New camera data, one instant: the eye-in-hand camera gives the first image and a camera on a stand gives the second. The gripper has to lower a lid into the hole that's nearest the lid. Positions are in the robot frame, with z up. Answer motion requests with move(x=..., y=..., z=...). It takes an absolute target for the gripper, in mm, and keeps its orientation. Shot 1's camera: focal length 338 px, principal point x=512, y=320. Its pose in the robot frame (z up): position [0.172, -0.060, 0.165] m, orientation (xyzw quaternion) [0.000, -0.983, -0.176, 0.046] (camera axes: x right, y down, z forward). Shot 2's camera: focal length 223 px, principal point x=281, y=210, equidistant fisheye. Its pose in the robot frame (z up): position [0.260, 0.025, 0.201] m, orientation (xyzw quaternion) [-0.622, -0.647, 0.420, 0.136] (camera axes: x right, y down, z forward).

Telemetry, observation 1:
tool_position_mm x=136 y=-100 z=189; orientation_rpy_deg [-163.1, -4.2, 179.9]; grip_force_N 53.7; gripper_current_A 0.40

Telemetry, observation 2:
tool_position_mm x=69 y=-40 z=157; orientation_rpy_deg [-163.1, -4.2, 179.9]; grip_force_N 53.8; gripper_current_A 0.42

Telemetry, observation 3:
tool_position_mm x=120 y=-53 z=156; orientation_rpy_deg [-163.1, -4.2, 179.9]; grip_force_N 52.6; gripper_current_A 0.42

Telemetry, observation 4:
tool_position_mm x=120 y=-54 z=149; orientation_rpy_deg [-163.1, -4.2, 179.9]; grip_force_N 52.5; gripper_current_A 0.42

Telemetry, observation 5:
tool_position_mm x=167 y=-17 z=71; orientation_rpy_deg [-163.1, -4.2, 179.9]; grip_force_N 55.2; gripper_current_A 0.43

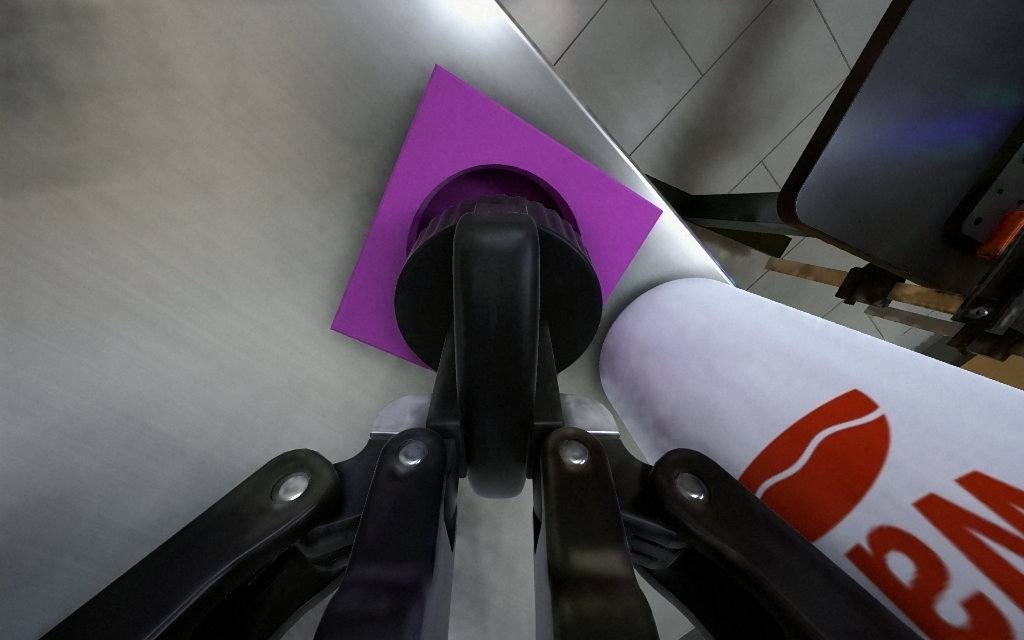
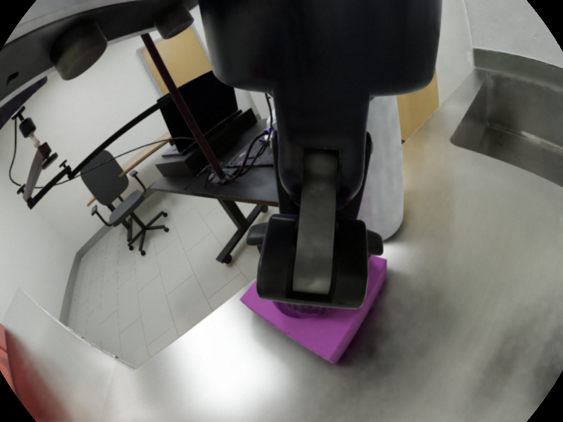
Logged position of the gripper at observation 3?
x=120 y=-53 z=156
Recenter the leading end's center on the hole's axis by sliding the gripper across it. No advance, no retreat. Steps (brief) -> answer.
Now at x=167 y=-17 z=71
Move by x=1 y=-8 z=0
x: 167 + 1 = 168
y: -17 - 8 = -25
z: 71 + 0 = 71
Answer: move(x=168, y=-25, z=71)
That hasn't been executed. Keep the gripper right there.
move(x=167, y=-17, z=71)
